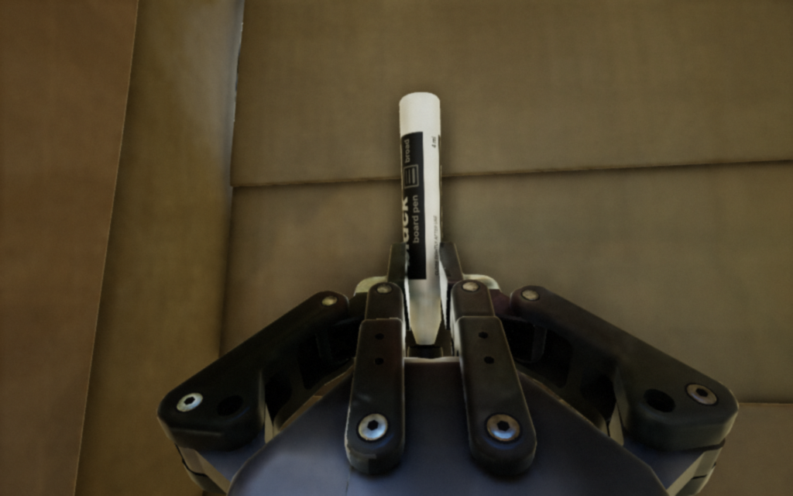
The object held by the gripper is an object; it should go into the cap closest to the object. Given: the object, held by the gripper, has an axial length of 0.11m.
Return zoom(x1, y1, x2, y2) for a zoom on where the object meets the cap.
zoom(340, 210, 500, 370)
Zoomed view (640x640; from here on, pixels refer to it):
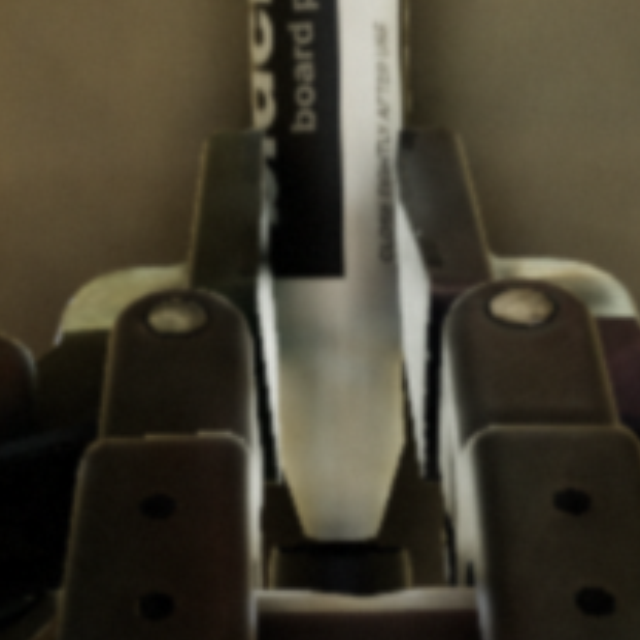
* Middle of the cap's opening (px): (339,552)
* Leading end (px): (341,533)
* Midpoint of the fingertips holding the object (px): (331,205)
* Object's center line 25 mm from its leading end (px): (335,307)
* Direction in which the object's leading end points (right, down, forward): [0.02, 1.00, -0.05]
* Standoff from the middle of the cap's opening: 1.9 mm
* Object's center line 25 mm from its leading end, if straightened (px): (336,307)
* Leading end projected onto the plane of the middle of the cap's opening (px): (341,550)

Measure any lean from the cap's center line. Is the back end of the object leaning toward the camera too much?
Yes

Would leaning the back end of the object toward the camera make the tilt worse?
Yes

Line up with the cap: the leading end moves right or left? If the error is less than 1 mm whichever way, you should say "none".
none

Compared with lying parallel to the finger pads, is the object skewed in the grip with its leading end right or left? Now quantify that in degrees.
1 degree left

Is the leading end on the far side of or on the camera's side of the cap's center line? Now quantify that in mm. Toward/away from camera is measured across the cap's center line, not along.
Can't tell exactly from this view: probably between 11.0 mm to the camera's side and 5.0 mm to the far side. A closer look or another angle would help.
